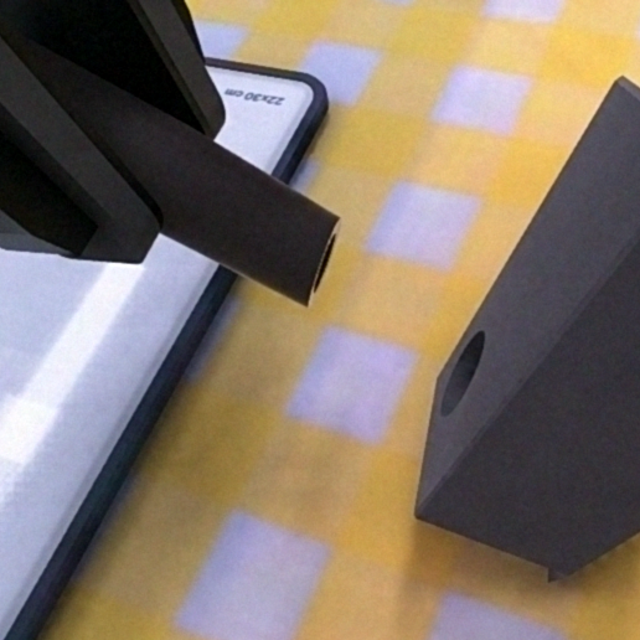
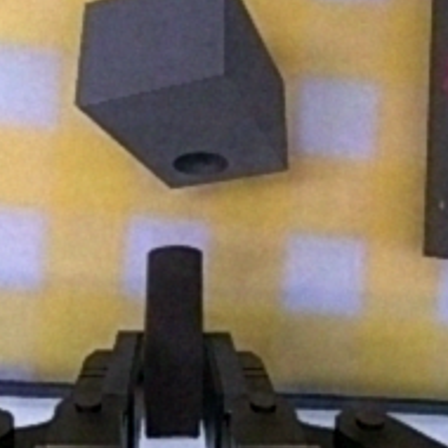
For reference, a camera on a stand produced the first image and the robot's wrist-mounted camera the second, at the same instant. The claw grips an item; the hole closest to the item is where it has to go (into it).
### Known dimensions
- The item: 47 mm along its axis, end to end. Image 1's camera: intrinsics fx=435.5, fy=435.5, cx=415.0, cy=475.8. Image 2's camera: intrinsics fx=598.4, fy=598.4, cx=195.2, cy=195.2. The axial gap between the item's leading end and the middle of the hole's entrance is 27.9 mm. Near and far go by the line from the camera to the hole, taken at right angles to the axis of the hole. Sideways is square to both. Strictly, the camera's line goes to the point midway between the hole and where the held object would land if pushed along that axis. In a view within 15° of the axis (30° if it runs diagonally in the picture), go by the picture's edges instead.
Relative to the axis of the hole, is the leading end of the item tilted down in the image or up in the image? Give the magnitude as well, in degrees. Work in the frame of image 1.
2° down

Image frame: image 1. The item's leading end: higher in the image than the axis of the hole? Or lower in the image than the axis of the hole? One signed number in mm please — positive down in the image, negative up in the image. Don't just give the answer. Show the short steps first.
Leading end at [326, 264], hole at [461, 374]
Gap along the axis ≈ 27.9 mm
Pushed straight in, it lands at [475, 337]
Its miss has a component of 38.7 px up in the image
Scale that way ≈ 5.87 px/mm
Offset = 38.7 / 5.87 = 6.6 mm
=> -6.6

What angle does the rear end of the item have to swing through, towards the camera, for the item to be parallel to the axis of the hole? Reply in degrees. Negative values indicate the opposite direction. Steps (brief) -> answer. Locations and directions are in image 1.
If it were straight, the item would be seen about 97° from end-on
It's seen about 93° from end-on
Its rear end leans 97 - 93 = 4° closer to the camera, so its leading end points farther from the camera
=> -4
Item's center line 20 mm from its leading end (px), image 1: [201, 196]
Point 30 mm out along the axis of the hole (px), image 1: [298, 297]
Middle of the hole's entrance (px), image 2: [200, 164]
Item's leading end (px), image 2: [174, 253]
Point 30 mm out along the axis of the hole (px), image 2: [199, 262]
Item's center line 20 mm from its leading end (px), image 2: [174, 325]
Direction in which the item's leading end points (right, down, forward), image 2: [-0.01, -0.89, 0.46]
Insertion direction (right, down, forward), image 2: [0.01, -0.92, 0.39]
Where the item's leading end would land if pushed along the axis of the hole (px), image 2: [177, 161]
